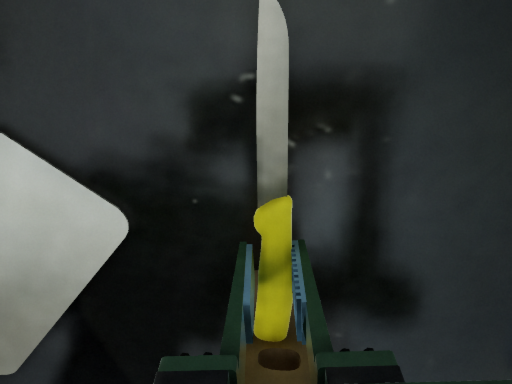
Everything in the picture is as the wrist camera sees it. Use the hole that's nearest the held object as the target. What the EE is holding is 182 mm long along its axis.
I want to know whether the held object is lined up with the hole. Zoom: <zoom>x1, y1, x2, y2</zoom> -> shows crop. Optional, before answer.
<zoom>140, 174, 350, 384</zoom>
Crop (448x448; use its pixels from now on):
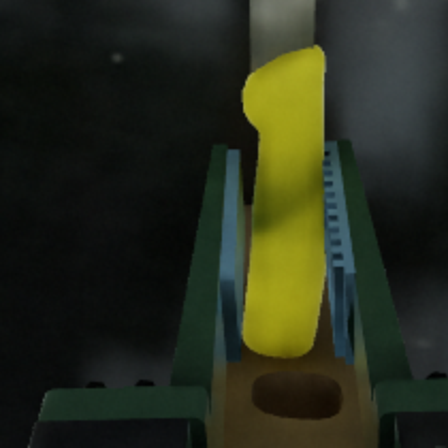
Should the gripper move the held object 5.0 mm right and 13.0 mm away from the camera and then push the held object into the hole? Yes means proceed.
No. That move goes the wrong way. Move the held object 5.0 mm right and 13.0 mm toward the camera. Then guide it straight in.
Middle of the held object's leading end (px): [280, 350]
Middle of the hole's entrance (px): [296, 394]
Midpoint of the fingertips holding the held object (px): [283, 184]
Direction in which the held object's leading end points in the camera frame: [-0.01, 0.88, 0.47]
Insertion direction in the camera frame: [-0.01, 0.88, 0.48]
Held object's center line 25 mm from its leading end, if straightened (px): [283, 282]
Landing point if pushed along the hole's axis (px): [280, 353]
